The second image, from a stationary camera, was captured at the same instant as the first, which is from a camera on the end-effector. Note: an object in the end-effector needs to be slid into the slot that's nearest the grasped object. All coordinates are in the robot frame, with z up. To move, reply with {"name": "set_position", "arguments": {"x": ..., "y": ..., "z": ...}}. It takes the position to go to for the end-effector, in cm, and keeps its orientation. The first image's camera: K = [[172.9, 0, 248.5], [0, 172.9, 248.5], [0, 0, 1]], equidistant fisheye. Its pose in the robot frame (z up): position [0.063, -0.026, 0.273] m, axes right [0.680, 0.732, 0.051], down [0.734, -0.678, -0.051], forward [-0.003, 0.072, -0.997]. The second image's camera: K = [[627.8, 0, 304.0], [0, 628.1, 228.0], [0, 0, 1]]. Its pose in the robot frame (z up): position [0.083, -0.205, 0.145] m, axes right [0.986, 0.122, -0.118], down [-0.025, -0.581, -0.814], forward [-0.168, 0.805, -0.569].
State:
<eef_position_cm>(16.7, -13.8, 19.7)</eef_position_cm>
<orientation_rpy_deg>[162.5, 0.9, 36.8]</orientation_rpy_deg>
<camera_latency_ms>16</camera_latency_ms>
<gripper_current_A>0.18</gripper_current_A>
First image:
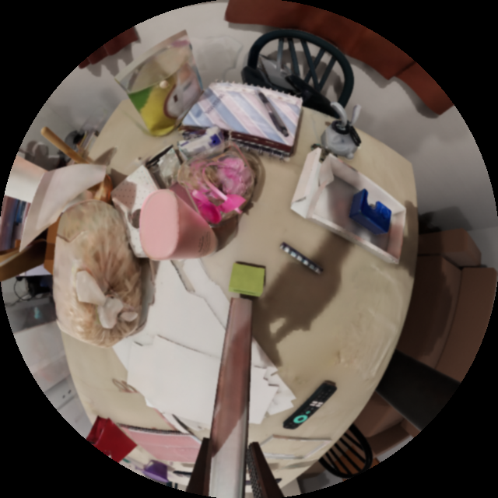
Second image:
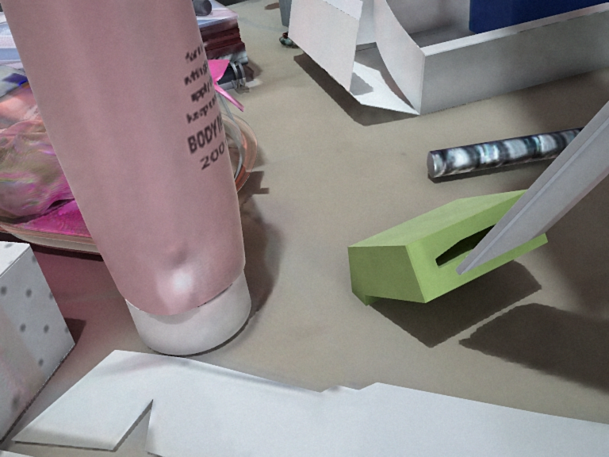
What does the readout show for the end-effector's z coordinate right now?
19.7

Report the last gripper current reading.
0.18 A
